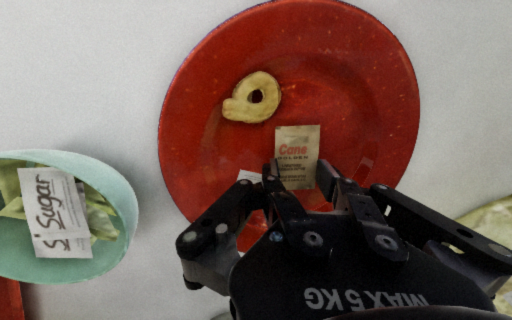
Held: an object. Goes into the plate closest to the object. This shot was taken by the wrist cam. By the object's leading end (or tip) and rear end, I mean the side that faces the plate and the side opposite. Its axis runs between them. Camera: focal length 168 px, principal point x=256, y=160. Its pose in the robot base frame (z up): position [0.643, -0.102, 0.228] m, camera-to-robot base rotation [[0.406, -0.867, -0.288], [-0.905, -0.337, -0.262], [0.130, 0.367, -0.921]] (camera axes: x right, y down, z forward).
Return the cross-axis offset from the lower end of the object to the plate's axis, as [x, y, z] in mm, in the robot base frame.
[-5.8, -8.5, 0.0]
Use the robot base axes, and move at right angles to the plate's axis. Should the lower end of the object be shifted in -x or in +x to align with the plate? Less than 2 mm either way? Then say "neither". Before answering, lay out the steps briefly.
Move right ≈ 5.4 mm, along [0.41, -0.91, 0.00]
Move down in the image ≈ 8.7 mm, along [-0.91, -0.41, 0.00]
x: 5.4 × 0.41 + 8.7 × -0.91 = -5.7 mm
Answer: -x
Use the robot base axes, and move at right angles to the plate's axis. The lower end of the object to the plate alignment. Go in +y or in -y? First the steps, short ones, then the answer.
Move right ≈ 5.4 mm, along [0.41, -0.91, 0.00]
Move down in the image ≈ 8.7 mm, along [-0.91, -0.41, 0.00]
y: 5.4 × -0.91 + 8.7 × -0.41 = -8.5 mm
Answer: -y
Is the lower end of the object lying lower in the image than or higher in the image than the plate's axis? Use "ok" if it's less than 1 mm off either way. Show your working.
Leading end at x=295, y=158, plate at x=296, y=163
Gap along the axis ≈ 9.5 mm
Pushed straight in, it lands at x=292, y=155
Its miss has a component of 8.2 px up in the image
Scale that way ≈ 0.93 px/mm
Offset = 8.2 / 0.93 = 8.8 mm
Answer: Higher
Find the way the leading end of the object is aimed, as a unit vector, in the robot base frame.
[-0.06, -0.23, -0.97]
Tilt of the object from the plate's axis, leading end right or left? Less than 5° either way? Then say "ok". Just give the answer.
Right
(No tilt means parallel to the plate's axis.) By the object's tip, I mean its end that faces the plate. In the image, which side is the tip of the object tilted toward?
Right
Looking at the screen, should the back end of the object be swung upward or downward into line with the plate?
downward
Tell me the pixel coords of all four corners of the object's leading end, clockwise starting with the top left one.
x=275, y=124, x=320, y=125, x=314, y=190, x=273, y=189
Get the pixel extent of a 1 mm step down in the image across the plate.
0.9
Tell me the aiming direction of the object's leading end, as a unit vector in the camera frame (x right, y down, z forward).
[0.06, -0.23, 0.97]
